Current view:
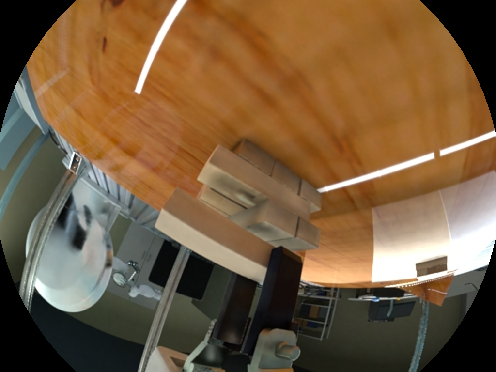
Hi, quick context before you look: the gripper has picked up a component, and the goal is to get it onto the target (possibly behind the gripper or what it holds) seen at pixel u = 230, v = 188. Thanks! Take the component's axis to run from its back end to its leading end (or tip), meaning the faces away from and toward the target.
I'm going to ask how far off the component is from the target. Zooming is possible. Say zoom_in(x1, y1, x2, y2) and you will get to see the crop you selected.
zoom_in(120, 120, 310, 310)
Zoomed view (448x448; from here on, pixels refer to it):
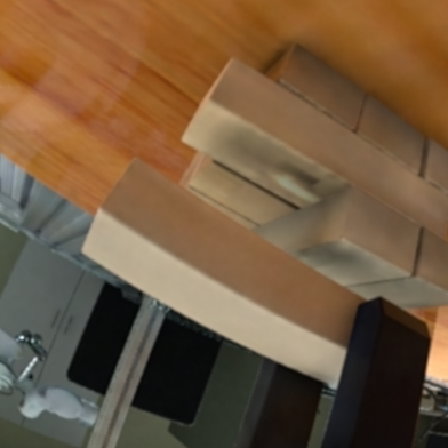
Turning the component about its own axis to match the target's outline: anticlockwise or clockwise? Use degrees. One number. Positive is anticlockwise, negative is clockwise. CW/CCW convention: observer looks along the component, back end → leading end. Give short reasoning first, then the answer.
Across its leading end, its midline runs from (122, 182) to (375, 332)
Matched to the target, that would run from (121, 183) to (376, 331)
So it's rolled about 1° clockwise
Final answer: 1
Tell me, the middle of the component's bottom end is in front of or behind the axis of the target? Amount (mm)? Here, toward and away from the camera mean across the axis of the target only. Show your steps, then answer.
Leading end at (260, 270), target at (260, 161)
Gap along the axis ≈ 24.9 mm
Pushed straight on, it lands at (291, 181)
Its miss has a component of 7.8 px away from the viewer
Scale that way ≈ 1.86 px/mm
Offset = 7.8 / 1.86 = 4.2 mm
Final answer: behind, 4.2 mm
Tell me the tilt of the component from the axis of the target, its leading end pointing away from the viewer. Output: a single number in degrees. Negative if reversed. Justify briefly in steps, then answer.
If it were straight, the component would be seen about 75° from end-on
It's seen about 60° from end-on
Its back end leans 75 - 60 = 15° toward the viewer, so its leading end points away from the viewer
Final answer: 15
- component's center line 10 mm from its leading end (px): (247, 306)
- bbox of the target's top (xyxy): [178, 98, 352, 209]
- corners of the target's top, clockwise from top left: (207, 98), (352, 184), (301, 209), (178, 141)
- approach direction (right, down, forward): [0.28, -0.80, 0.53]
